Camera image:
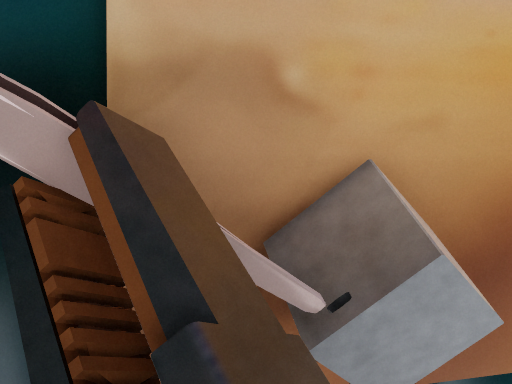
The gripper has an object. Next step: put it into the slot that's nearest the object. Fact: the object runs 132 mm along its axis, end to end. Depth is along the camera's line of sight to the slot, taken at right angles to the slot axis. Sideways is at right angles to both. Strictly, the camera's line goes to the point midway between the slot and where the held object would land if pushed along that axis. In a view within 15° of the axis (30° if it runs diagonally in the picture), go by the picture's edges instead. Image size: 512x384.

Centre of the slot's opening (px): (339, 302)
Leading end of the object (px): (319, 306)
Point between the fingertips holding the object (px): (81, 168)
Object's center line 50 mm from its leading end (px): (172, 217)
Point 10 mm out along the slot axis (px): (316, 284)
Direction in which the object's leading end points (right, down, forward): [0.61, 0.46, 0.65]
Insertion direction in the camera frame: [0.61, 0.54, 0.58]
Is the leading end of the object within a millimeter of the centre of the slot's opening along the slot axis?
No
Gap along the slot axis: 4 mm
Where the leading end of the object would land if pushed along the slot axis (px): (327, 313)
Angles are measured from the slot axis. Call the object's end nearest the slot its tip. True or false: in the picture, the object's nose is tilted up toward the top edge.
True
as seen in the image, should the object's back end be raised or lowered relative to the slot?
it should be raised.
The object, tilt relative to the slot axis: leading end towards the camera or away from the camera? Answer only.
Away
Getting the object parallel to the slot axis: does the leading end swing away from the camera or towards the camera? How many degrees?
Towards, 5°
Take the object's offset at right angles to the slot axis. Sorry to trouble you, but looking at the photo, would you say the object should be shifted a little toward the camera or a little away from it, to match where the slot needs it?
toward
